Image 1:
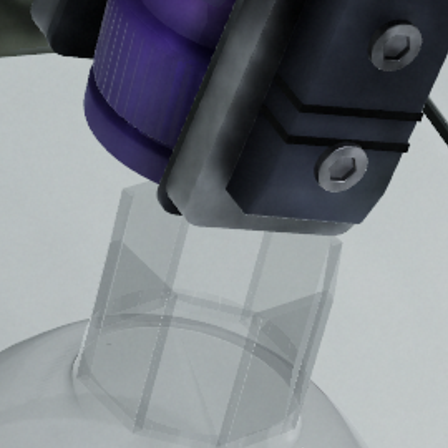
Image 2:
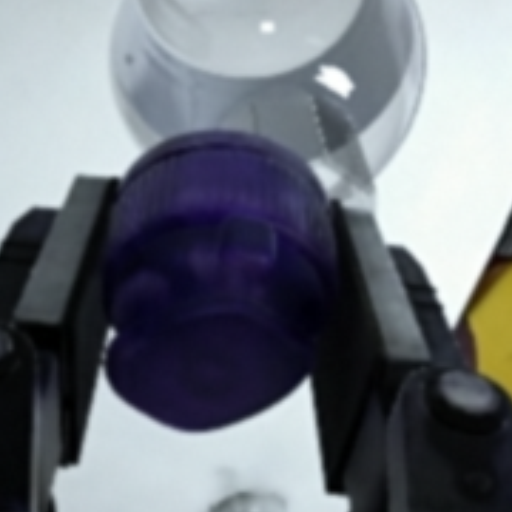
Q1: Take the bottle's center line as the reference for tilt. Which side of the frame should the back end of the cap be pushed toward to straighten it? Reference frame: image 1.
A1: Right
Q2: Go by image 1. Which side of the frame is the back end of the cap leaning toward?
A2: Left
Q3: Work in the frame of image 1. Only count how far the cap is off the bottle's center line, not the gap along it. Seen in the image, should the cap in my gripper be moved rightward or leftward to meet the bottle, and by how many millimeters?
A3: Rightward, 3.5 mm
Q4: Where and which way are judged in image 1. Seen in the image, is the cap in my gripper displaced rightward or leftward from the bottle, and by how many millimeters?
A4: Leftward, 3.5 mm
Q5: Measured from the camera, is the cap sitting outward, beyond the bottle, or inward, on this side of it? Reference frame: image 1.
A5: Outward
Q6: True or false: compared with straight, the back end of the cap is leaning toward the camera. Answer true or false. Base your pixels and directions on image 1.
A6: false
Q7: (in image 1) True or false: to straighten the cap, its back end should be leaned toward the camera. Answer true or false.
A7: true
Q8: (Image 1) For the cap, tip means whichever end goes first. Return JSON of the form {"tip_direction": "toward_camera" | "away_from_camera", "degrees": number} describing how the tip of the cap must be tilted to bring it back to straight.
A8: {"tip_direction": "away_from_camera", "degrees": 3}
